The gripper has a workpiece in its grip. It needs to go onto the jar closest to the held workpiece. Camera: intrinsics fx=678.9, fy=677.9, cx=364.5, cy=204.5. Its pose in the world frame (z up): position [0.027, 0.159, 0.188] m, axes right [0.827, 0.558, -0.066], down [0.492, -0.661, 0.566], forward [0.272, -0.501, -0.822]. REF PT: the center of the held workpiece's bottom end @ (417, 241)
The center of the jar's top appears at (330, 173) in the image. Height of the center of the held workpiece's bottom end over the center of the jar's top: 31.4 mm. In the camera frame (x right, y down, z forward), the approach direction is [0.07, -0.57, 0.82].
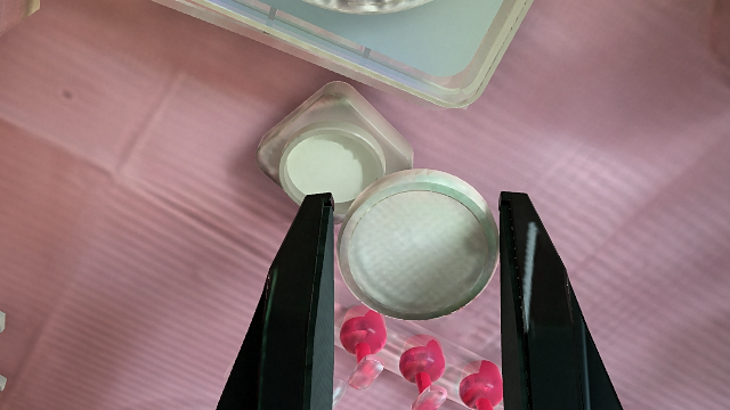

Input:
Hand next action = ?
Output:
Tilt the workpiece's tail end 15.5° away from the camera, pivoting on its leading end. Shift the workpiece 20.5 mm left and 6.3 mm away from the camera. Then guide it straight on.
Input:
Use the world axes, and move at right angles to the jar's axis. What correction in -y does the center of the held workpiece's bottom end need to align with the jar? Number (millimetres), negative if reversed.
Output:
15.5
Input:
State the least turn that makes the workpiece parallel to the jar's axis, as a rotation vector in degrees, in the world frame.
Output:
[13, 9, 0]
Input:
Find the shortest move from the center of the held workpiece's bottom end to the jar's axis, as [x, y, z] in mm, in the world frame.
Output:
[-14.8, -15.5, 0.0]
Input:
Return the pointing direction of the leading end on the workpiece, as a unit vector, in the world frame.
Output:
[0.16, -0.22, -0.96]
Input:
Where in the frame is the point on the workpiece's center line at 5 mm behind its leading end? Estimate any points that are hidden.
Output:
(417, 250)
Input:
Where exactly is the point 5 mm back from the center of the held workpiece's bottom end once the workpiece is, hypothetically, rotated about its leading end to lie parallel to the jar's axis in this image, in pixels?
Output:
(417, 256)
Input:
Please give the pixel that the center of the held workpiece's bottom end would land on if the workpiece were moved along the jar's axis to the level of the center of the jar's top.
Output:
(418, 160)
